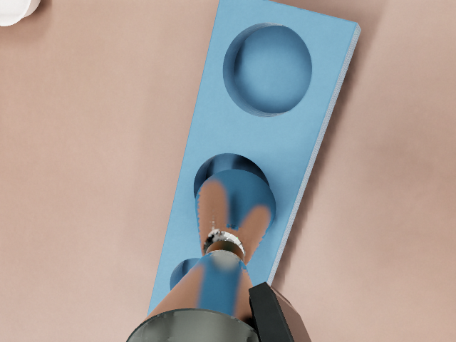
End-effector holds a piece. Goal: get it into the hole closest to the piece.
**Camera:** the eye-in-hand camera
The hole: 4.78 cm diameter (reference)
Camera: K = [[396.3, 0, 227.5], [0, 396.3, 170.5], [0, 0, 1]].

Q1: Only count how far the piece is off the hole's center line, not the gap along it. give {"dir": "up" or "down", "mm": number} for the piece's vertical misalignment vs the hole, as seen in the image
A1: {"dir": "down", "mm": 5}
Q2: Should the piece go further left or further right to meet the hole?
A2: left
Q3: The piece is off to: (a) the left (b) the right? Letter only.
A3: b
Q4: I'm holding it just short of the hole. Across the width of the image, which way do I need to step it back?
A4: To the left.
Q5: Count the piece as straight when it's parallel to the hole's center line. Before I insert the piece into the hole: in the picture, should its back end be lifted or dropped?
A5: Lifted
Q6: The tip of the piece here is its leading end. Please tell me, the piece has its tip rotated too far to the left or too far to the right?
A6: Too far to the left.
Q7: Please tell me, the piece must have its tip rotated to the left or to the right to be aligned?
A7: To the right.
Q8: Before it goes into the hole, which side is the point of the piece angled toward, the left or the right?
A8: It's angled toward the left.
